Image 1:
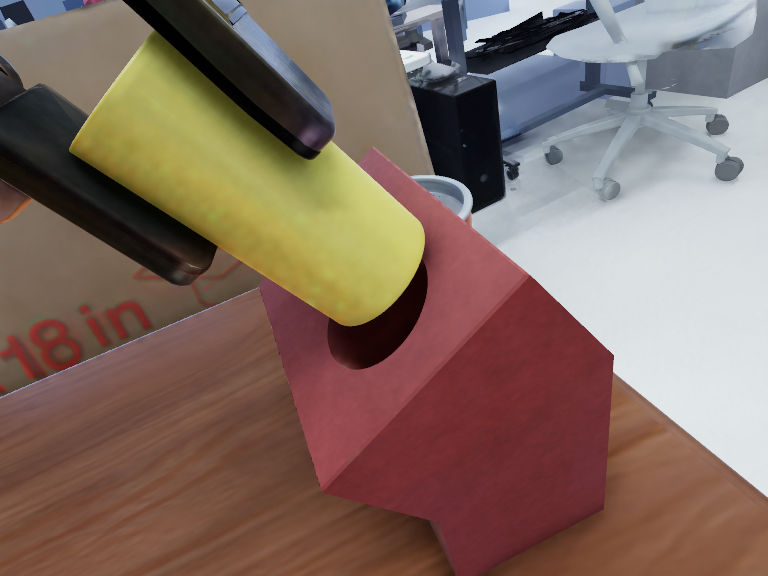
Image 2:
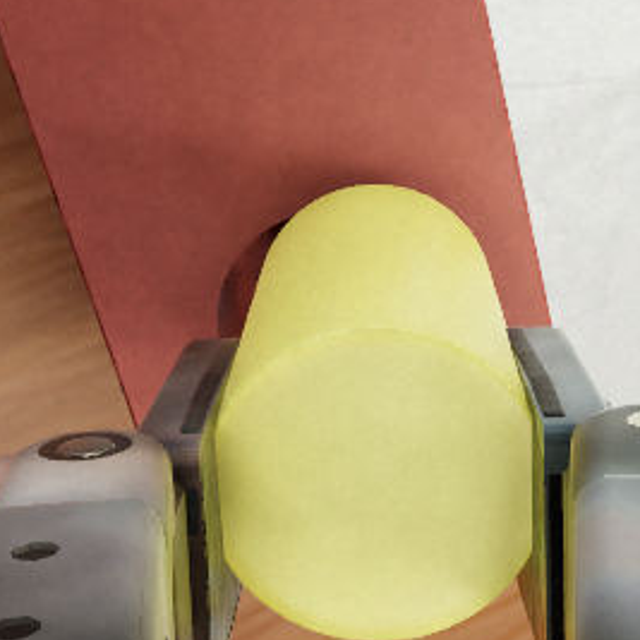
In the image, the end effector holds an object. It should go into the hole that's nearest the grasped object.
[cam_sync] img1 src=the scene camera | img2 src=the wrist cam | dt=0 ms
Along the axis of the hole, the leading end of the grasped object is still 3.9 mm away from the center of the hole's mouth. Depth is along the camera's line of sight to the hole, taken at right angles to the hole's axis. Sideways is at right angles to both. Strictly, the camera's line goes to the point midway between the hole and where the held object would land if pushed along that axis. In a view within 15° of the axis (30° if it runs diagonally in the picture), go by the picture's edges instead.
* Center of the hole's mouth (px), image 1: [373, 305]
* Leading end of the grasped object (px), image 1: [375, 269]
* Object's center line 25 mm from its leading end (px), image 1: [289, 203]
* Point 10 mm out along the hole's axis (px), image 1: [342, 285]
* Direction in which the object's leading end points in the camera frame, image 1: [0.67, 0.50, 0.54]
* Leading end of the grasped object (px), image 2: [374, 298]
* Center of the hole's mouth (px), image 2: [334, 324]
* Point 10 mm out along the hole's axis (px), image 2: [331, 353]
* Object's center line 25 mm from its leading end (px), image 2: [374, 362]
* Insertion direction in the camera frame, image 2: [0.06, -0.41, 0.91]
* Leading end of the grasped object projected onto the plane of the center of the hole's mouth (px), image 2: [375, 288]
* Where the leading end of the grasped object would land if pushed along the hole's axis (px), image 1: [386, 277]
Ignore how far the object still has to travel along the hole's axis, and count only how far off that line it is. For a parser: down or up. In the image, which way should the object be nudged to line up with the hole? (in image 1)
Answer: down
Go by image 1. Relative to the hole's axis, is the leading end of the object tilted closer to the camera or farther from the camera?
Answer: Closer
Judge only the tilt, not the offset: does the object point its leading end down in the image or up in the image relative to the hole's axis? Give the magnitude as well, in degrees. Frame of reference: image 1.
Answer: 2° down
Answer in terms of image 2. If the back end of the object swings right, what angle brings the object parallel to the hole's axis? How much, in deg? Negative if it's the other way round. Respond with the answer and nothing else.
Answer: 0
